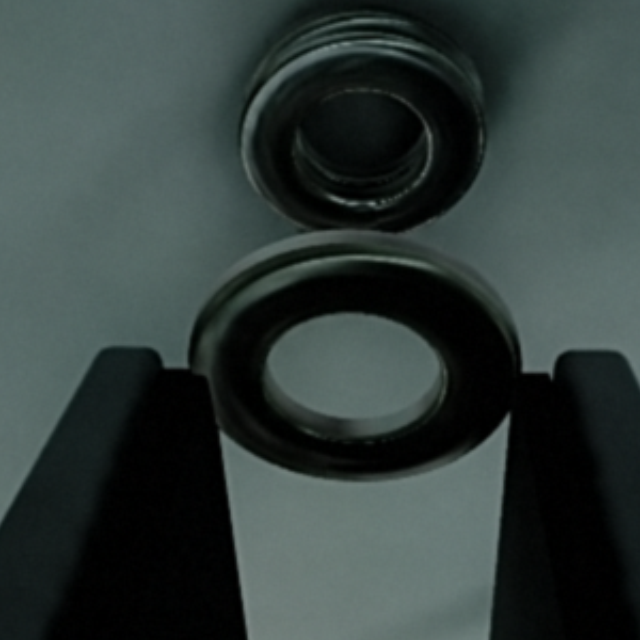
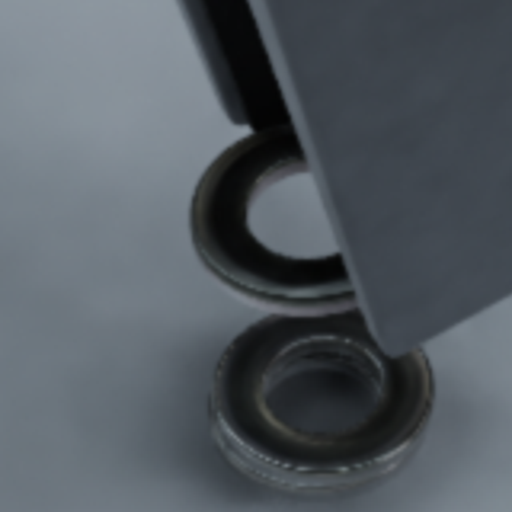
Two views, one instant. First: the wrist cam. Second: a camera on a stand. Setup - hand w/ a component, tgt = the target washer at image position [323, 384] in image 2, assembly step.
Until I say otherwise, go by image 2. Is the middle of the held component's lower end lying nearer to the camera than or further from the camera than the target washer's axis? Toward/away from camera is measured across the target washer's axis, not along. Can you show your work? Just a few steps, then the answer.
Image 2: leading end at [312, 222], target washer at [323, 384]
Image 1: leading end at [353, 358], target washer at [361, 150]
Let g be the gap along the axis, d the offset away from image 2's camera, and s the offset to the right in image 2
s ≈ -0.4 mm
In image 2 it looks 13.4 mm out along the axis: 0.63 g + 0.78 d = 13.4
In image 1 it looks -0.5 mm across the axis (right is positive): 0.92 d - 0.4 s = -0.5
Solving: g = 22.2 mm, d = -0.7 mm
Answer: Nearer
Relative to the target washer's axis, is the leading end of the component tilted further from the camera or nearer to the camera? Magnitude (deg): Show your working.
If it were straight, the component would be seen about 42° from end-on
It's seen about 39° from end-on
Its rear end leans 42 - 39 = 3° nearer to the camera, so its leading end points further from the camera
Answer: 3° further
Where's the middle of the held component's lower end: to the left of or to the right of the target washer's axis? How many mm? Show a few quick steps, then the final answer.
Leading end at [312, 222], target washer at [323, 384]
Gap along the axis ≈ 22.3 mm
Pushed straight on, it lands at [319, 391]
Its miss has a component of 4.5 px to the left
Scale that way ≈ 11.4 px/mm
Offset = 4.5 / 11.4 = 0.4 mm
Answer: 0.4 mm left
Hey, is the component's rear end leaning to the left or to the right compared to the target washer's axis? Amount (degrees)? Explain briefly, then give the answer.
Leading end at [312, 222]
10 mm back along its center line: [301, 142]
If it were straight, that would be at [309, 137]
The difference has a component of 7.7 px to the left
At about 12.82 px/mm, that's 7.7 / 12.82 = 0.6 mm
Its rear end leans asin(0.6 / 10) = 3° that way, so its leading end points to the right
Answer: 3° left
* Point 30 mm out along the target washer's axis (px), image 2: [314, 150]
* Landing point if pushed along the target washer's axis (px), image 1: [354, 143]
